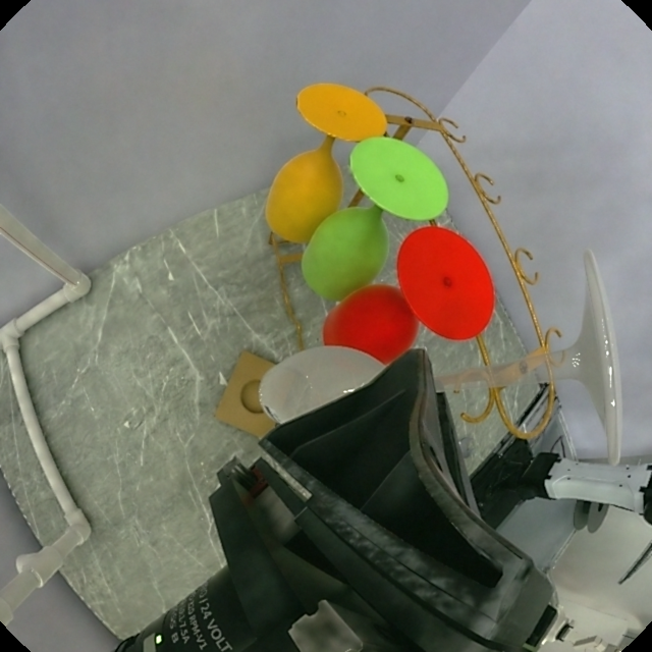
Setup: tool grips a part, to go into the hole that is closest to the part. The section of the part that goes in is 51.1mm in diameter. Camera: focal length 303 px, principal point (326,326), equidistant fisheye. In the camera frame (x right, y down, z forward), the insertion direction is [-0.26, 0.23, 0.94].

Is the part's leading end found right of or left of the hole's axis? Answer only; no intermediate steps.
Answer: right

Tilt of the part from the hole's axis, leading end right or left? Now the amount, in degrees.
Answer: left, 19°

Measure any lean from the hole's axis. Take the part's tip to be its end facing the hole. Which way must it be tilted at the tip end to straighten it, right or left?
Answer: right

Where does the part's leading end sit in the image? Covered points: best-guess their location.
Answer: (286,393)

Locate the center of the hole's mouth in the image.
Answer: (257,396)

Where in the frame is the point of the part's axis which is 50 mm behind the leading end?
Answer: (320,391)

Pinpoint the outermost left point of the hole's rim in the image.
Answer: (239,395)

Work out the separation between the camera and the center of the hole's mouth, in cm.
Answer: 46.1 cm

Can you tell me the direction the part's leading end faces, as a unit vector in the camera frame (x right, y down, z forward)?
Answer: [-0.56, 0.22, 0.80]

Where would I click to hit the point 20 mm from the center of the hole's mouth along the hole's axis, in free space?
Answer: (258,396)

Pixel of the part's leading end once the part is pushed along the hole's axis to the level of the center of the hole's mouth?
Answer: (266,395)

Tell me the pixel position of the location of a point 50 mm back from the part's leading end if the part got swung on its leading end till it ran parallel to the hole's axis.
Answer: (297,392)
